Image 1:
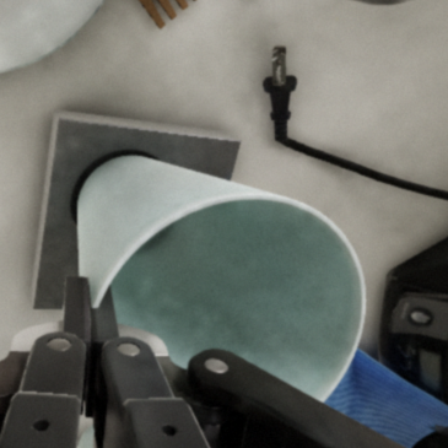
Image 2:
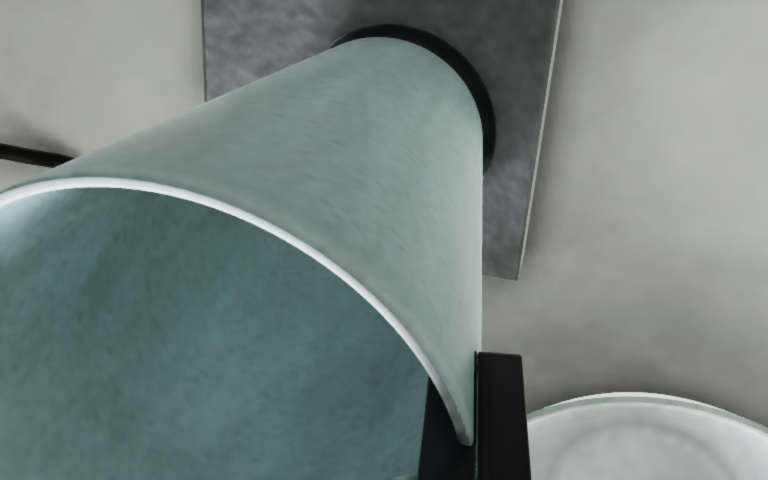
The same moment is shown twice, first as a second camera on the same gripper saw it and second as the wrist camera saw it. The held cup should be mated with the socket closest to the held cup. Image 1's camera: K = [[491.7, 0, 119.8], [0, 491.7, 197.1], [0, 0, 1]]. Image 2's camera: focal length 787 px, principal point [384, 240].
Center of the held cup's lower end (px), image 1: [128, 205]
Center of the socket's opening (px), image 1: [125, 202]
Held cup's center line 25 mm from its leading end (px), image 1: [140, 221]
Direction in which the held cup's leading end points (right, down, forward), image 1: [-0.22, -0.29, 0.93]
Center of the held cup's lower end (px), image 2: [385, 132]
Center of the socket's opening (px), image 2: [392, 130]
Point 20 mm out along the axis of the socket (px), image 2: [373, 151]
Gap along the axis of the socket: 3.7 mm
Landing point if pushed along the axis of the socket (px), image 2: [389, 129]
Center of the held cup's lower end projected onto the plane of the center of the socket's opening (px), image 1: [126, 203]

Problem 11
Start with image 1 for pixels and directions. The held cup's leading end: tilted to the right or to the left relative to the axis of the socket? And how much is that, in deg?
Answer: Right, 1°

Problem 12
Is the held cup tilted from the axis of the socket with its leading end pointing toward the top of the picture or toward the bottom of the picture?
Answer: Down

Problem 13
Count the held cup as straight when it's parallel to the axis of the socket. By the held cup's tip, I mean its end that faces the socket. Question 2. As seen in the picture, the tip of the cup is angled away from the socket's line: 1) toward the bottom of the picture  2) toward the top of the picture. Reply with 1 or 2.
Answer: 1
